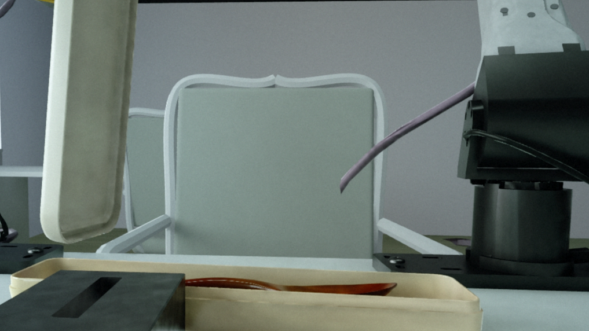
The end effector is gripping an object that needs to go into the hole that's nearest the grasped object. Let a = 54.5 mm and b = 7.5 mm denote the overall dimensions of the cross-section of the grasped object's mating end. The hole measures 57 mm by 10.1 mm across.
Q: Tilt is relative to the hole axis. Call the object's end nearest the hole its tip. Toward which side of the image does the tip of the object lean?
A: Left

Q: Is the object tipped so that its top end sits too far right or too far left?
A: right

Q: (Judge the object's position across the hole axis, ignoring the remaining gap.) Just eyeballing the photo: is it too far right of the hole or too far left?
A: It's too far left.

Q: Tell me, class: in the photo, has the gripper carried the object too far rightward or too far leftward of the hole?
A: It has carried it too far leftward.
